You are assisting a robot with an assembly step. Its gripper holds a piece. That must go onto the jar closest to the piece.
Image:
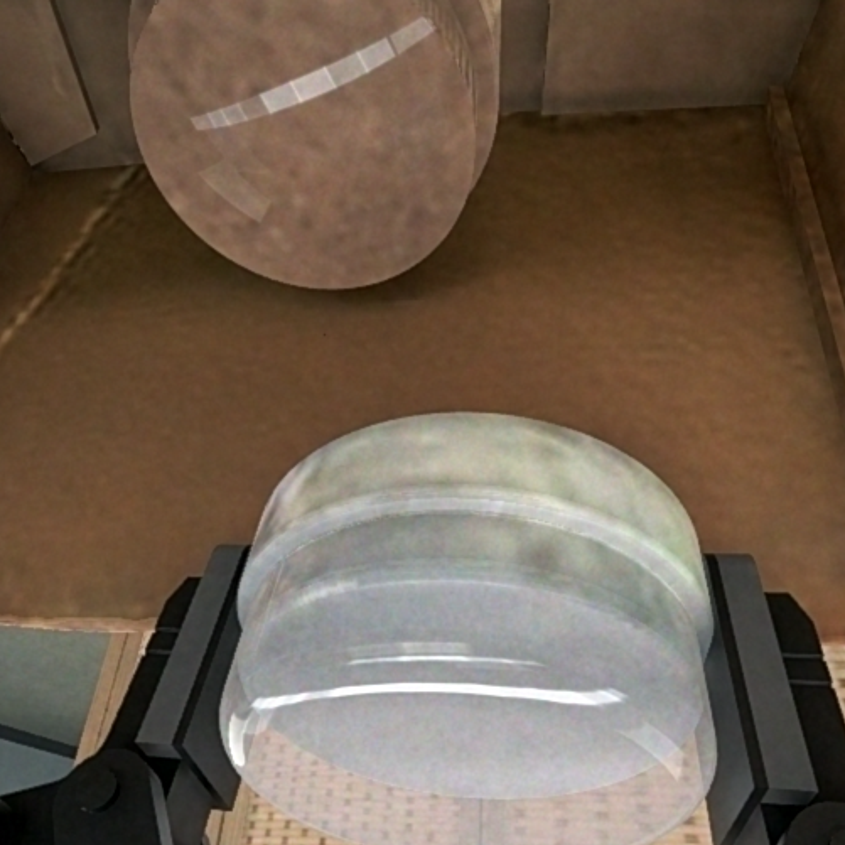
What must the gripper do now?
Swing the piece's back end 4° to the right and 11° further from the camera, pivoting on its leading end. Move the piece 36.7 mm to the left and 24.3 mm nearer to the camera. Then slide it straight on.
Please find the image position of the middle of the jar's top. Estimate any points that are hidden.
[305, 154]
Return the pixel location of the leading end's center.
[470, 579]
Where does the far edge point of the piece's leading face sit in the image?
[435, 681]
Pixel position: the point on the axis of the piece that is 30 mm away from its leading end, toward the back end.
[458, 750]
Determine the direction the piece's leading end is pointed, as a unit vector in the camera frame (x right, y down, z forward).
[0.12, -0.76, 0.64]
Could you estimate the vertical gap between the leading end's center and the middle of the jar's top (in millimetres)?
69.0 mm
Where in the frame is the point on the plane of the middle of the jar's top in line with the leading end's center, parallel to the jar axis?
[479, 287]
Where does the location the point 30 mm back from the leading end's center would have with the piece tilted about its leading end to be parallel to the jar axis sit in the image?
[464, 764]
